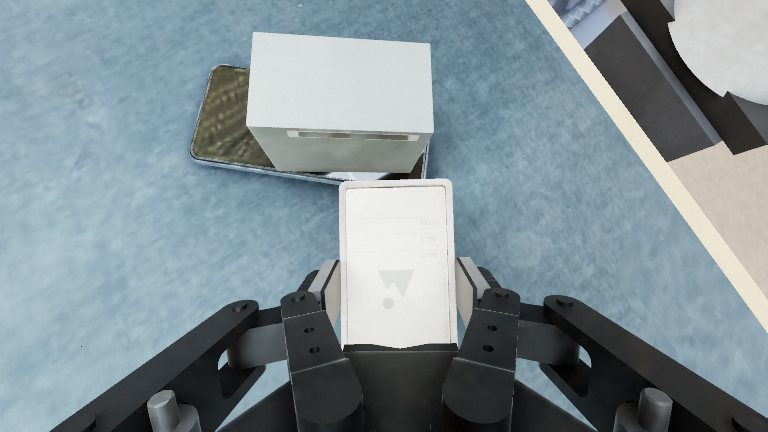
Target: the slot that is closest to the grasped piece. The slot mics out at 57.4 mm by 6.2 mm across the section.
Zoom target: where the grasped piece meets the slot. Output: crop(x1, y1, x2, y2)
crop(270, 0, 630, 360)
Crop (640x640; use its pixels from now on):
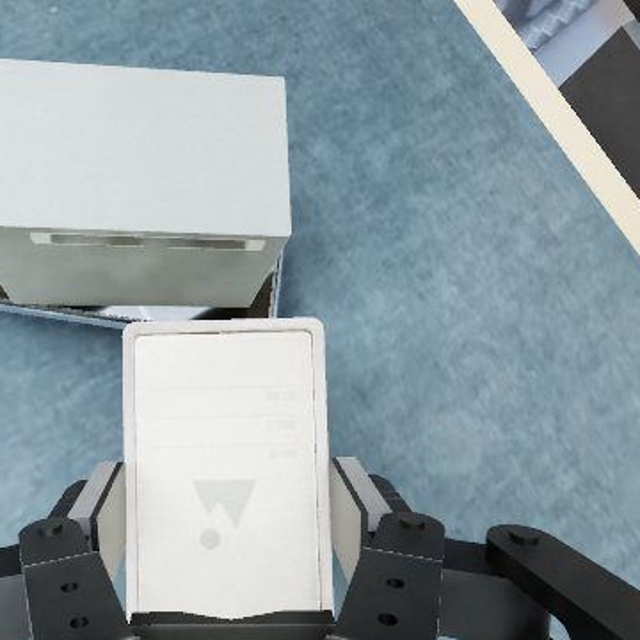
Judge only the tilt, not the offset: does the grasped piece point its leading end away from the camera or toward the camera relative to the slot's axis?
Toward
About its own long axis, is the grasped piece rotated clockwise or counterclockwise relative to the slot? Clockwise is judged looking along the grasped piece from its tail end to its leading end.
Counterclockwise
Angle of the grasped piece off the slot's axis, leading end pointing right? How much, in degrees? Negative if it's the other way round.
-1
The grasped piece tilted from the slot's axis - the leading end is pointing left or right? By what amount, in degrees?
Left, 1°
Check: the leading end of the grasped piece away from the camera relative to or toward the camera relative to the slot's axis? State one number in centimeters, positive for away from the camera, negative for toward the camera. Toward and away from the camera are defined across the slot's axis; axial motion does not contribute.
-0.15
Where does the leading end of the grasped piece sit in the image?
(222, 320)
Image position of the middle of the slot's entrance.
(149, 241)
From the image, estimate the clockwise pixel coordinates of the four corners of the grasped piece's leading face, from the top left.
(125, 322), (320, 316), (317, 319), (127, 324)
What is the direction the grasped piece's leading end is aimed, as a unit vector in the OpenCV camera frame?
[-0.02, -1.00, 0.05]
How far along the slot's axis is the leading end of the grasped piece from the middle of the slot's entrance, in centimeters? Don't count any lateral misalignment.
2.42 cm
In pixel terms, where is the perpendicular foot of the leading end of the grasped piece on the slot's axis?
(149, 322)
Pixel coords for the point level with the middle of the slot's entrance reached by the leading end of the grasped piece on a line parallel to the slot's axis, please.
(220, 239)
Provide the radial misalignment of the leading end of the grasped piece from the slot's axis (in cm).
2.04 cm
